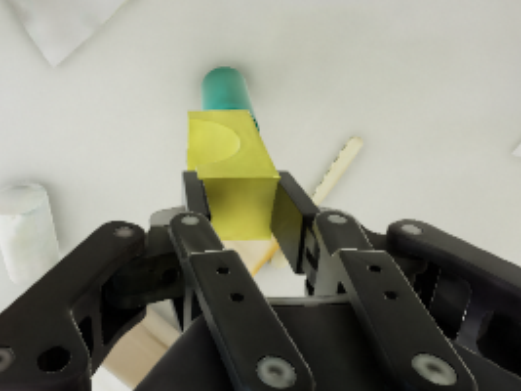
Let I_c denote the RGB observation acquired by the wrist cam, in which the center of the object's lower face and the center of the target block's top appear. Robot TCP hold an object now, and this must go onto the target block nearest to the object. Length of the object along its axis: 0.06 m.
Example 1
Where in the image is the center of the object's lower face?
[216, 137]

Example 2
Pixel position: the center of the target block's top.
[230, 134]

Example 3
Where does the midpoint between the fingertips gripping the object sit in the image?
[231, 196]

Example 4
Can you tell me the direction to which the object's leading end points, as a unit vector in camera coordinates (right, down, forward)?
[-0.02, -0.51, 0.86]

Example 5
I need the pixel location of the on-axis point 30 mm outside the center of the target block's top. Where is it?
[236, 167]

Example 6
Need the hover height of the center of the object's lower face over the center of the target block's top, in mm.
2.3

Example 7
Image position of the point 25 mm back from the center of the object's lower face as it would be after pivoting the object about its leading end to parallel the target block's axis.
[219, 164]

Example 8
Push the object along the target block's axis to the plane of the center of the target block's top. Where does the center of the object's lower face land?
[215, 135]

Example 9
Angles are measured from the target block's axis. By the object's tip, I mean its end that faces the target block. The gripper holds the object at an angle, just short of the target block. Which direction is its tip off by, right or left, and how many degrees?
Left, 4 degrees

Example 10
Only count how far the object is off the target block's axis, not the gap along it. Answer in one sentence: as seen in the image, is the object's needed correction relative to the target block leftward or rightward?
Its needed correction is rightward.

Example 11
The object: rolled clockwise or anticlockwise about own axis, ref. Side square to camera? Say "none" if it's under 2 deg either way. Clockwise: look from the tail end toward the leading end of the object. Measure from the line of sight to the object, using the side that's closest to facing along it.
Clockwise

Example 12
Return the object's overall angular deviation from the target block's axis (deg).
4
